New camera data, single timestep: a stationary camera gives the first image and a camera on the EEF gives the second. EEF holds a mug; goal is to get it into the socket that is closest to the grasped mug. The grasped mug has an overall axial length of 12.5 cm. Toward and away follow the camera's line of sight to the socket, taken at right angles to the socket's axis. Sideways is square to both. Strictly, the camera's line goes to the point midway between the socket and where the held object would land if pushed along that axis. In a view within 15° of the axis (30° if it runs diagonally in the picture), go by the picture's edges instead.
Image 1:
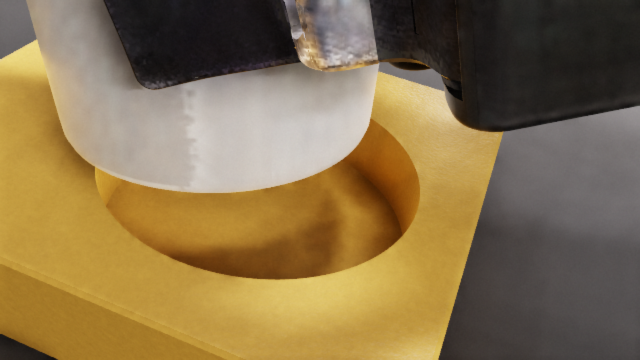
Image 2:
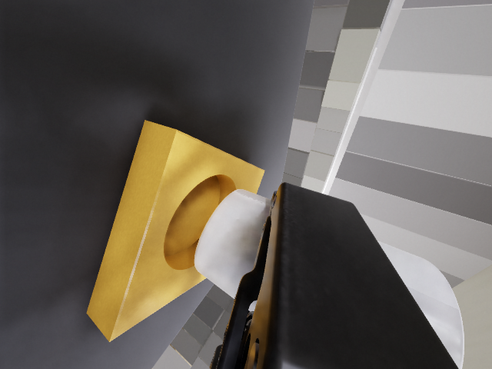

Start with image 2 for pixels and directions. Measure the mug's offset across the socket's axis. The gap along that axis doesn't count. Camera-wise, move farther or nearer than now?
Nearer
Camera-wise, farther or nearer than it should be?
Farther
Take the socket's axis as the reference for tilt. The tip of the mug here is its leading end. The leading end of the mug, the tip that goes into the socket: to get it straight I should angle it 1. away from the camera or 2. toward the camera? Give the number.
1
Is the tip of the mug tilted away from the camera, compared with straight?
No
